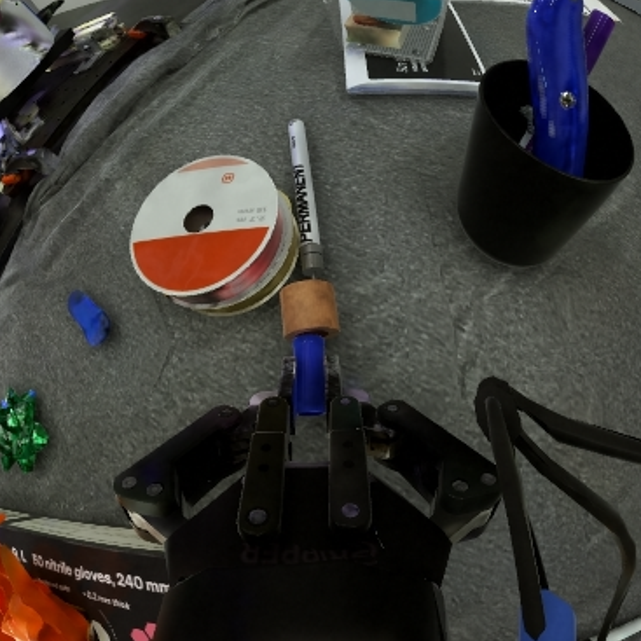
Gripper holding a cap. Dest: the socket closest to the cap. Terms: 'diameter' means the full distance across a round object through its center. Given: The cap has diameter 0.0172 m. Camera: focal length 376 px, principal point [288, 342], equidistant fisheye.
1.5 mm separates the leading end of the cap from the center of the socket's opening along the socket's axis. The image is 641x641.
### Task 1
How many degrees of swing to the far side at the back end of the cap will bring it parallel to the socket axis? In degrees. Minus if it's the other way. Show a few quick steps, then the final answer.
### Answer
If it were straight, the cap would be seen about 75° from end-on
It's seen about 70° from end-on
Its back end leans 75 - 70 = 5° to the near side, so its leading end points to the far side
Answer: 5
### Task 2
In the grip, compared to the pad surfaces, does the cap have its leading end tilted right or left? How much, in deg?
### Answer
Left, 1°
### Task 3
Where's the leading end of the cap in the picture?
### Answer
[308, 339]
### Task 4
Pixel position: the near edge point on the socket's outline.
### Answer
[311, 330]
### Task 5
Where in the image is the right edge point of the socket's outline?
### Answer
[328, 333]
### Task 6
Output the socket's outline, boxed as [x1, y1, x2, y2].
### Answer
[295, 330, 328, 339]
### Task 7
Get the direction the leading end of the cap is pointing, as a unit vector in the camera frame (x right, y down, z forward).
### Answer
[-0.02, -0.94, 0.33]
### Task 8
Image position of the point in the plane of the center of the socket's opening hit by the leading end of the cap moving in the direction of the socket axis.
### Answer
[308, 336]
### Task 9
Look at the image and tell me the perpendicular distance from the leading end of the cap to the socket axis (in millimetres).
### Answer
2.8 mm
